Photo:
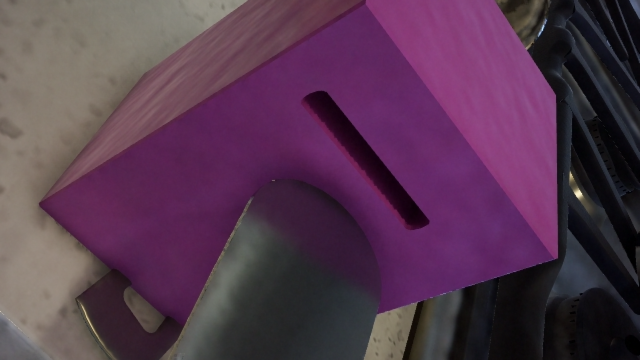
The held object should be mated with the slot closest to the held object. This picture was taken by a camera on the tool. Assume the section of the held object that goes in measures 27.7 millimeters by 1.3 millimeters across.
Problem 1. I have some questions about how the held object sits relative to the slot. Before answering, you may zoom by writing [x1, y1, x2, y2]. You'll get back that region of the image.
[130, 20, 470, 360]
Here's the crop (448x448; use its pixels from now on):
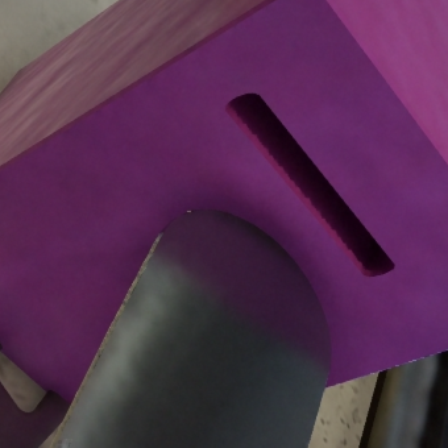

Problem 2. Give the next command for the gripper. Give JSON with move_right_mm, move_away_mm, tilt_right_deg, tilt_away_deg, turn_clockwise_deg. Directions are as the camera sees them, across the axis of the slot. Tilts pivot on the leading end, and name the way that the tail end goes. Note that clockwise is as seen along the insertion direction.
{"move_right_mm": 2.8, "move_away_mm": -6.1, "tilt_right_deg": 2, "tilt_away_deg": -1, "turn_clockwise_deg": 9}
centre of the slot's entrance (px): (313, 190)
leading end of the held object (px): (272, 242)
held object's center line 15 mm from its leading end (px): (238, 329)
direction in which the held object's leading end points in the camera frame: [0.28, -0.64, 0.72]
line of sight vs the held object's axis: 45°
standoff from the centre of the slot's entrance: 4.8 mm
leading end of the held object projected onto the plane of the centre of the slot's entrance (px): (281, 218)
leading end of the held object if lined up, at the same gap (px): (305, 215)
